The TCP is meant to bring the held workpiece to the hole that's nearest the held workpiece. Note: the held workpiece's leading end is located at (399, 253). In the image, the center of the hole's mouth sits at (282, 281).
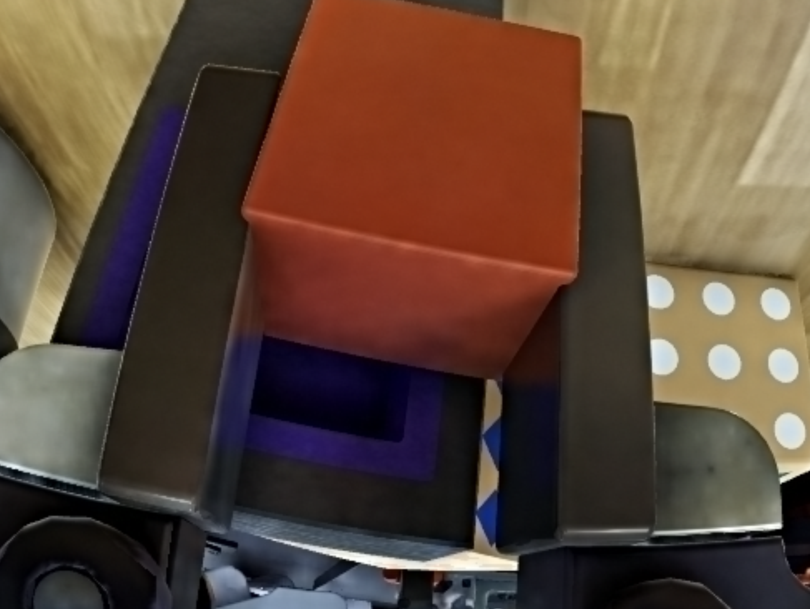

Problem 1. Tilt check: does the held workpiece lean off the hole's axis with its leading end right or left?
Right
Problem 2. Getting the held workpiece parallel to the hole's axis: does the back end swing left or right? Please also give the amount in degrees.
Right, 7.5°
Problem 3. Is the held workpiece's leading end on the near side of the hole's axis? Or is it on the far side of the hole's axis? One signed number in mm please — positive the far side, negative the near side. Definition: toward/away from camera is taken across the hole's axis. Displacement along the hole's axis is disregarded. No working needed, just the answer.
+7.5
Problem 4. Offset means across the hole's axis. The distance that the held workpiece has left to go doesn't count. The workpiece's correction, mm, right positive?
-10.4 mm
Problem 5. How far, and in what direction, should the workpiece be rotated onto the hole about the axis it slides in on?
2.7 degrees counterclockwise
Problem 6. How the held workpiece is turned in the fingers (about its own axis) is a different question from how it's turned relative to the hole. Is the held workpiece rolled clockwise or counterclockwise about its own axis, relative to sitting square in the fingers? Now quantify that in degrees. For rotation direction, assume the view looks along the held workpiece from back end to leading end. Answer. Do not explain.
Clockwise, 5.3°
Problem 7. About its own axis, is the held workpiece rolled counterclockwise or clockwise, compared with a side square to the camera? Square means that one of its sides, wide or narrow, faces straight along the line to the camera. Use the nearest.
Counterclockwise
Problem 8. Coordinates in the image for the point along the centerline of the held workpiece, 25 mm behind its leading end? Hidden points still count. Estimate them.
(433, 112)
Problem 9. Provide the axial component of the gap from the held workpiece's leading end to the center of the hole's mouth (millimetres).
2.4 mm
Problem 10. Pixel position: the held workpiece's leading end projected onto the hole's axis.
(285, 272)
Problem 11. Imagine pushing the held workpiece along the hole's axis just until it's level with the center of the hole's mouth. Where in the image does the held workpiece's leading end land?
(394, 263)
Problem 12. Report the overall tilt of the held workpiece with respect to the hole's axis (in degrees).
7.8°
